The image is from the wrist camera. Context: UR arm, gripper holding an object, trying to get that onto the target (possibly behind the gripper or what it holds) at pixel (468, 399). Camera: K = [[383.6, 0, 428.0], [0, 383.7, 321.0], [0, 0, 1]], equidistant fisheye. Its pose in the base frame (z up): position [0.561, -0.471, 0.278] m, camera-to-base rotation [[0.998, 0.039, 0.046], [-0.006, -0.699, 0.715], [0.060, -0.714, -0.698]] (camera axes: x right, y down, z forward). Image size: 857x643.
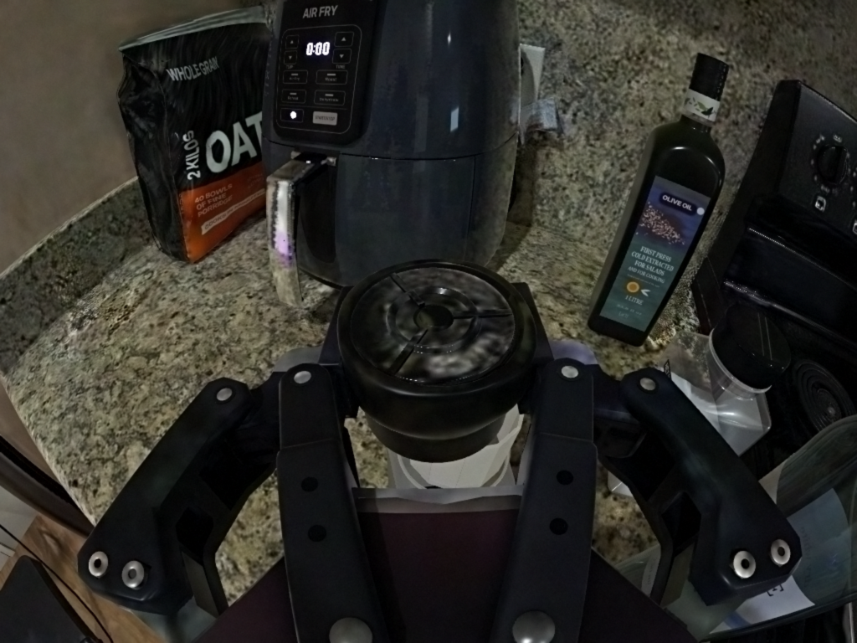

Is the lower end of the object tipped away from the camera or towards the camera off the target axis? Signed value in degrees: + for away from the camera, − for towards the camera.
+1
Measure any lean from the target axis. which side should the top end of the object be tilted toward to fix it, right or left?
right
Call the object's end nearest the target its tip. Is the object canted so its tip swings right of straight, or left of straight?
Right
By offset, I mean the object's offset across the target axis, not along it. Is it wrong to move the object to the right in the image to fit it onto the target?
No
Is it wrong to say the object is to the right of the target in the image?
Yes
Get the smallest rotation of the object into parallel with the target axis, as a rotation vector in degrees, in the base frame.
[0, 5, 0]
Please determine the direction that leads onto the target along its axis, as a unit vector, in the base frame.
[0.00, 0.00, -1.00]
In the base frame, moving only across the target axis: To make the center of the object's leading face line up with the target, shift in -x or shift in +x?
+x
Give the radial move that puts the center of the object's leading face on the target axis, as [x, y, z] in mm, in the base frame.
[12.0, 3.9, 0.0]
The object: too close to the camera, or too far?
Too close
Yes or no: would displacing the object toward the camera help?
No
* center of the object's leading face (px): [435, 400]
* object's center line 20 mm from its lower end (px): [434, 362]
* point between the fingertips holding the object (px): [435, 306]
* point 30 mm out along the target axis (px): [482, 340]
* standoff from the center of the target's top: 4.5 mm
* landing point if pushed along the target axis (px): [434, 407]
